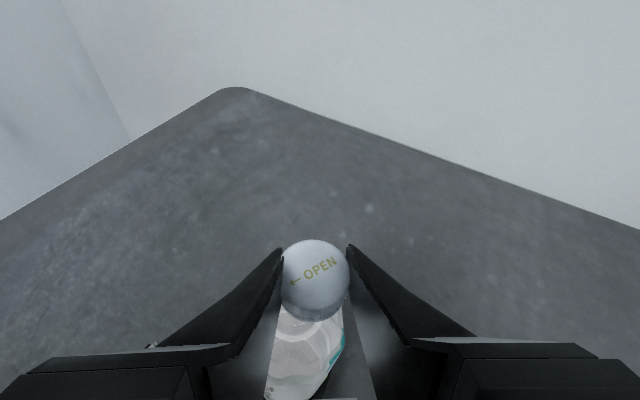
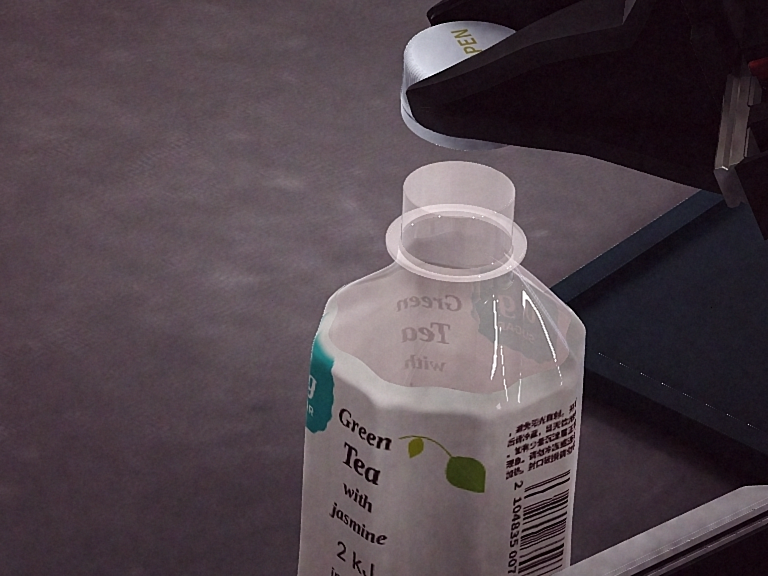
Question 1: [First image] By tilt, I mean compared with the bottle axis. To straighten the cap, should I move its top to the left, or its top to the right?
Top to the right
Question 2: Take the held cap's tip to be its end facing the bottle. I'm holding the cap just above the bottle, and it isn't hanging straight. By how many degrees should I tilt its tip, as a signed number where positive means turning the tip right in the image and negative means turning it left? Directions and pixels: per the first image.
-3°
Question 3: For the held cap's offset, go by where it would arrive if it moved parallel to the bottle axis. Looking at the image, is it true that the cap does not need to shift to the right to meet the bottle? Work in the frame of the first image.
Yes
